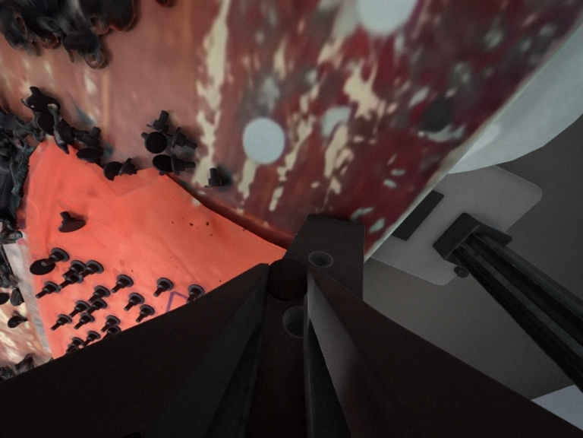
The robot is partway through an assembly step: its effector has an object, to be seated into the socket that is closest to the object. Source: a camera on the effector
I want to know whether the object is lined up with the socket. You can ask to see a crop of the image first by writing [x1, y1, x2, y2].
[230, 220, 360, 350]
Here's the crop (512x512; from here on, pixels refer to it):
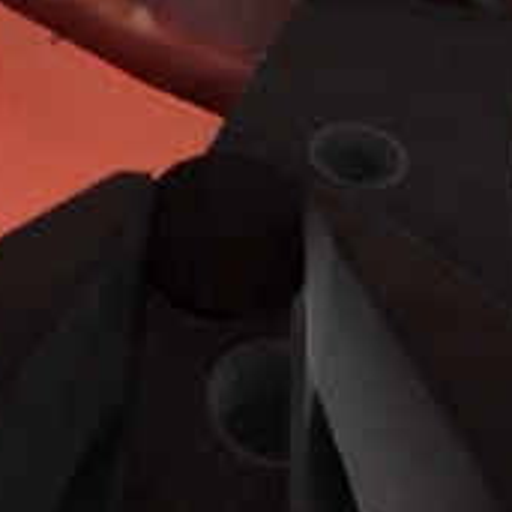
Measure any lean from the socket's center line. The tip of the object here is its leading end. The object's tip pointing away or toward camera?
away
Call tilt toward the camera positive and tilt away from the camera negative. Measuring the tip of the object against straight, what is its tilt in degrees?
-12°
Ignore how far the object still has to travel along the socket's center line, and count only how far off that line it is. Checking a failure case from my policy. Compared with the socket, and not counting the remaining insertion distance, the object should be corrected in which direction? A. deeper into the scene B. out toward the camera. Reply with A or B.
B
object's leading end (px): [219, 313]
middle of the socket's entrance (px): [276, 398]
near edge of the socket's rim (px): [272, 460]
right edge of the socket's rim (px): [340, 406]
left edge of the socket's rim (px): [213, 389]
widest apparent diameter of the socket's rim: 129 px
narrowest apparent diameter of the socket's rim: 112 px
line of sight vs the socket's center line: 36°
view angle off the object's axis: 29°
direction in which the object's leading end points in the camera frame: [-0.07, 0.77, 0.64]
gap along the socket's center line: 8 mm
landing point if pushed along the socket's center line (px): [214, 377]
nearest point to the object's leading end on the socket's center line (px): [285, 334]
